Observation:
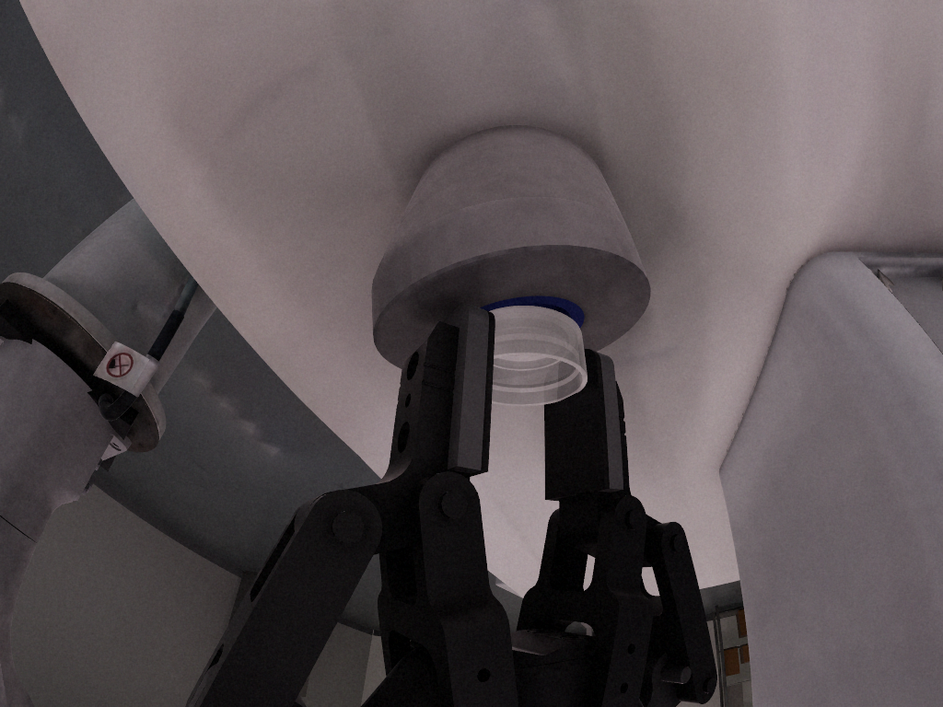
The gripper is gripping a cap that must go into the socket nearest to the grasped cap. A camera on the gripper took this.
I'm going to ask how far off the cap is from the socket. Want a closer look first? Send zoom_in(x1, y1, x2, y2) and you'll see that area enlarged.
zoom_in(380, 190, 630, 440)
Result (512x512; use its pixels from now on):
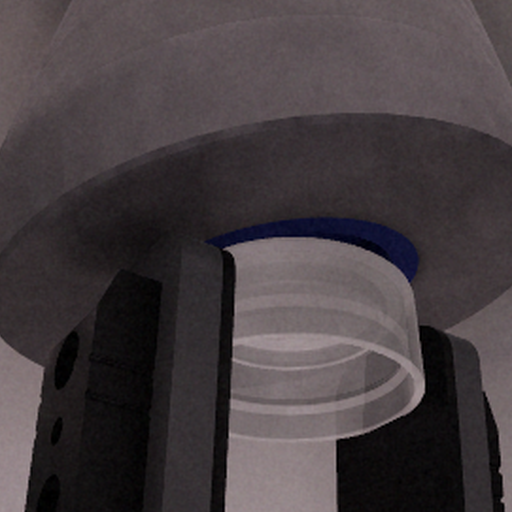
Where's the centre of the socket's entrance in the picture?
(277, 291)
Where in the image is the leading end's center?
(290, 302)
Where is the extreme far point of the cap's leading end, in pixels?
(298, 356)
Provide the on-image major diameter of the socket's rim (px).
237 px
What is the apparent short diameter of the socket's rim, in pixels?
99 px
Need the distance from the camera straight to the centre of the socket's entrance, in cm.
12.2 cm
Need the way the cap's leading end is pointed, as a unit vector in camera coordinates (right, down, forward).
[0.04, -0.89, 0.46]
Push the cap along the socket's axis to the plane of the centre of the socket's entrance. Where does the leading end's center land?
(283, 267)
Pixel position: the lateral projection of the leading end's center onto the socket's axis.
(284, 325)
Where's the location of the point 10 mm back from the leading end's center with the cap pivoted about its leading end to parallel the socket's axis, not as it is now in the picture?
(305, 375)
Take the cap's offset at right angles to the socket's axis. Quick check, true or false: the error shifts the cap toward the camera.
True
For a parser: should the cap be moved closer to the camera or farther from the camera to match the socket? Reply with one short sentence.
It should be moved farther from the camera.
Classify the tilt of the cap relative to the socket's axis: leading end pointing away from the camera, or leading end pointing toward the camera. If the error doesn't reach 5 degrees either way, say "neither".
Away
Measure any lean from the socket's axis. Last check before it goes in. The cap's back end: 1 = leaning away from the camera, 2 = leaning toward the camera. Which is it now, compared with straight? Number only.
2
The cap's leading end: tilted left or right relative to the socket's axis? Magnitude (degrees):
Right, 9.1 degrees
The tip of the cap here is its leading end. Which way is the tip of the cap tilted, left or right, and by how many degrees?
Right, 9.1 degrees
